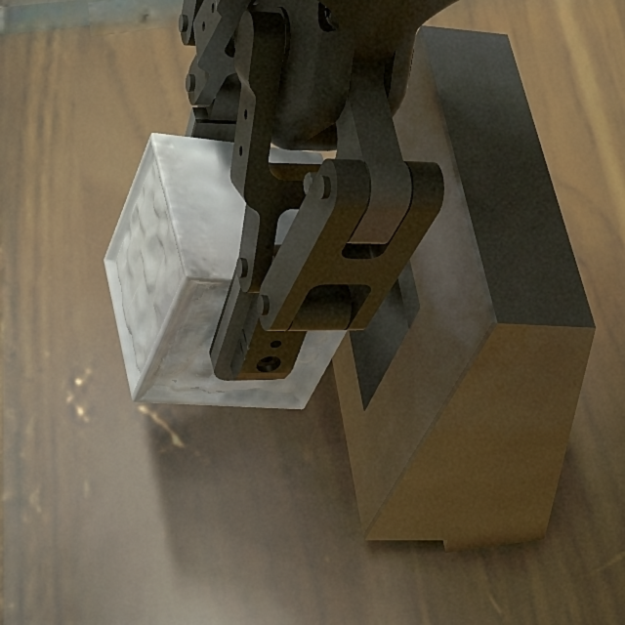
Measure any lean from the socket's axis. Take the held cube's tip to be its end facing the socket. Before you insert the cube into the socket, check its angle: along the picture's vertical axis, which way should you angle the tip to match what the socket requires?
Up
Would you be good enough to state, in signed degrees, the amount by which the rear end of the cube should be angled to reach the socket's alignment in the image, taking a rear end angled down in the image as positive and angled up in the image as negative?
+2°
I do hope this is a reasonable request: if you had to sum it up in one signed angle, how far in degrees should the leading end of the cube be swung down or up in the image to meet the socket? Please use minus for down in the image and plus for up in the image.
+2°
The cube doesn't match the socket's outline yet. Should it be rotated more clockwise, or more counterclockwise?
It should be rotated more clockwise.
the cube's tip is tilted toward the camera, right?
no
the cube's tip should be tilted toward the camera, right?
yes
